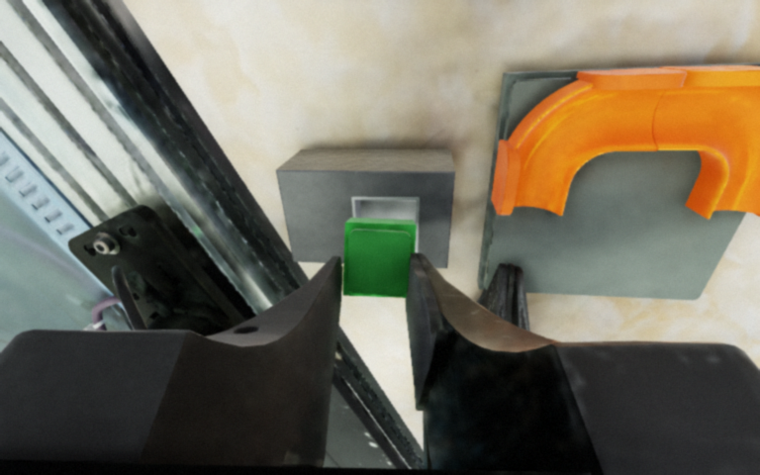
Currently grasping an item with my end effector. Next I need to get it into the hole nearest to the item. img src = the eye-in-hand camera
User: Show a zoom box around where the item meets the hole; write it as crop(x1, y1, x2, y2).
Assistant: crop(280, 130, 450, 300)
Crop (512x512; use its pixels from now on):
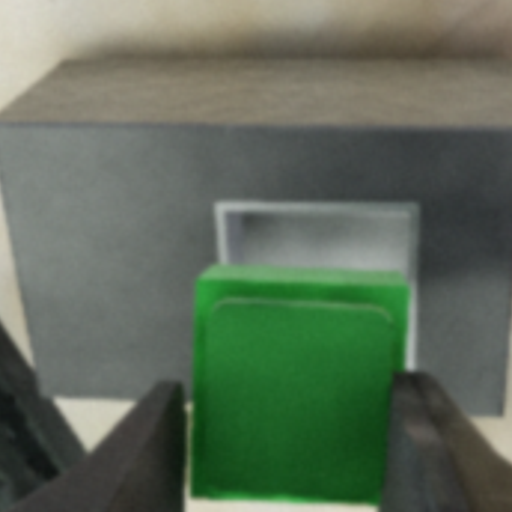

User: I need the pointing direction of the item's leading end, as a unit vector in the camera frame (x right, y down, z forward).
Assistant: [0.01, -0.16, 0.99]

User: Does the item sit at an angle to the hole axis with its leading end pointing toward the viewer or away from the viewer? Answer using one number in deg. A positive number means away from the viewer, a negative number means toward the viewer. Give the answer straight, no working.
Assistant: 21

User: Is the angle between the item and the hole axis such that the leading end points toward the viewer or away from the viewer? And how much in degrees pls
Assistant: away, 21°

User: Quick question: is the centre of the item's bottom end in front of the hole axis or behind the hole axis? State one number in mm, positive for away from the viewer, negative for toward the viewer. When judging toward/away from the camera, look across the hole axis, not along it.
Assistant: 3

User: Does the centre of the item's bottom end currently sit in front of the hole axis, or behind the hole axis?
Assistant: behind

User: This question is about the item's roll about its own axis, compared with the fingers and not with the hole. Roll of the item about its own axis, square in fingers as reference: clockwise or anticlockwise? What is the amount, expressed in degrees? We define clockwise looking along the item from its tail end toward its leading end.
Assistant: clockwise, 3°

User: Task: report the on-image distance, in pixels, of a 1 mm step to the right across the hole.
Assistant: 5.8

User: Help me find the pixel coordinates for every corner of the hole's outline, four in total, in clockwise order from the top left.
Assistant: [223, 208], [409, 211], [405, 382], [236, 375]

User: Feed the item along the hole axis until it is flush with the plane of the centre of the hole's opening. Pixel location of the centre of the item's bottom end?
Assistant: [314, 313]

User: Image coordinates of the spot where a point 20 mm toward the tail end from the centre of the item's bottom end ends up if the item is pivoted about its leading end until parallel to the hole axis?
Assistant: [283, 441]

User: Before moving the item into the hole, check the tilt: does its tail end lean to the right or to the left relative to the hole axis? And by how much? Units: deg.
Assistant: right, 2°

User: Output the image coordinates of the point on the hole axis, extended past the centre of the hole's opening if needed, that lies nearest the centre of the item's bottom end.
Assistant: [305, 350]

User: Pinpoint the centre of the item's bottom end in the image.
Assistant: [301, 366]

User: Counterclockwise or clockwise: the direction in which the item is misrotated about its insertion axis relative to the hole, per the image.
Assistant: clockwise

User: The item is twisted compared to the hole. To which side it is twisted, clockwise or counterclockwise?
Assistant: Clockwise

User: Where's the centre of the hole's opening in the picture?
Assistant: [318, 298]
